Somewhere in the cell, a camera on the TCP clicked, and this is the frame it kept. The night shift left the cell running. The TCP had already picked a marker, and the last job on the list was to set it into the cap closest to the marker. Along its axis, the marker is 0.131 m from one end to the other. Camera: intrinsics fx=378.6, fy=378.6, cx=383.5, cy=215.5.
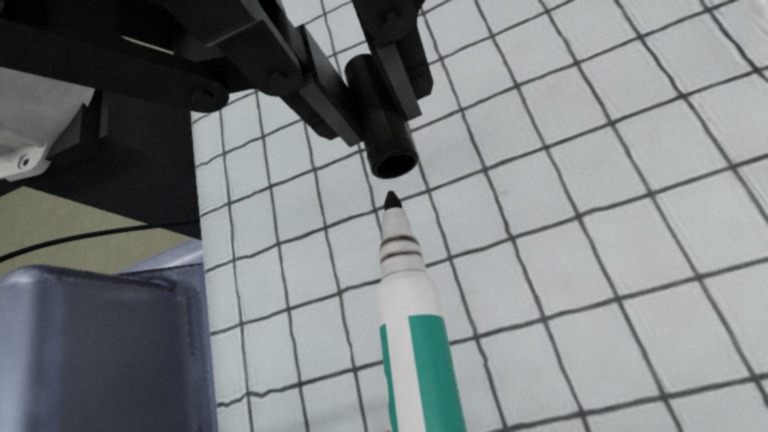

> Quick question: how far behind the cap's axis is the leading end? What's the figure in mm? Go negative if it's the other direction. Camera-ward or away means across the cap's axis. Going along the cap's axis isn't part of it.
-3.7
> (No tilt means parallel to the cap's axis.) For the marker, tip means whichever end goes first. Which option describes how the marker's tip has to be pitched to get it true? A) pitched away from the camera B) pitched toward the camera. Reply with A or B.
B
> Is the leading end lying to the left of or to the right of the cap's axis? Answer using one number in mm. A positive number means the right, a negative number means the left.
-4.0
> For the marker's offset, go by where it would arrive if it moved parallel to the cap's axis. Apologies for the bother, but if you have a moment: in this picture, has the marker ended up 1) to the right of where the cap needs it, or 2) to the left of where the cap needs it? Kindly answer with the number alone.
2
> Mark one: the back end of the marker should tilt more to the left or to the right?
right
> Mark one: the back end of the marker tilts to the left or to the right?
left
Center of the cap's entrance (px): x=395, y=166
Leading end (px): x=390, y=191
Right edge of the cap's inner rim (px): x=414, y=159
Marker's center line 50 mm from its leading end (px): x=418, y=364
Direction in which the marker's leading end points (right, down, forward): [-0.12, -0.84, 0.53]
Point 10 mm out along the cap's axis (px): x=404, y=192
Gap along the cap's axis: 9.8 mm
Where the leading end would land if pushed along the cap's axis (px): x=381, y=164
